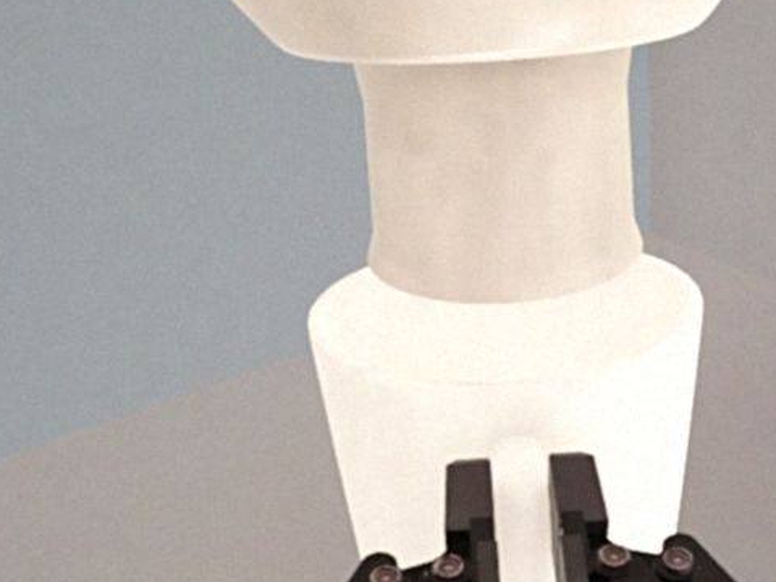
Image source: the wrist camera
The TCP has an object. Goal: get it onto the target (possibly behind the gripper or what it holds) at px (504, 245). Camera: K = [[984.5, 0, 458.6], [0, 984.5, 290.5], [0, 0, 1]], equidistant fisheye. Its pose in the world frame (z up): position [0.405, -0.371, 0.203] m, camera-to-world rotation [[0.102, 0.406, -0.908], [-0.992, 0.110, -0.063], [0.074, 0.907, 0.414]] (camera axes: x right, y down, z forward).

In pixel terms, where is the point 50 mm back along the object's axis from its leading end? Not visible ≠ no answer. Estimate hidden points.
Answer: (514, 483)
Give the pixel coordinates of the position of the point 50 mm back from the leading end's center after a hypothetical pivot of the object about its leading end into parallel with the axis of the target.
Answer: (514, 475)
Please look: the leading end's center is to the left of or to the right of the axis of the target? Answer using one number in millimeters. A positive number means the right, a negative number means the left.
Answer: -1
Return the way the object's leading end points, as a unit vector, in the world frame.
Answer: [-0.07, -0.01, -1.00]
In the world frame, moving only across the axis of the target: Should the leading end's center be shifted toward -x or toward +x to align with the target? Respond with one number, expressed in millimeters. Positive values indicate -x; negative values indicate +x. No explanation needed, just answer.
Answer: -1
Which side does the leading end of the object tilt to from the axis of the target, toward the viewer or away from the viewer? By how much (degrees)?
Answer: Away, 4°
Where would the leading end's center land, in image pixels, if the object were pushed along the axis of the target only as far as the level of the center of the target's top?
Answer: (501, 244)
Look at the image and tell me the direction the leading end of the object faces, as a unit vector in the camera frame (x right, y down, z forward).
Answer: [-0.07, -0.93, -0.35]
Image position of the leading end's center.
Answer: (504, 299)
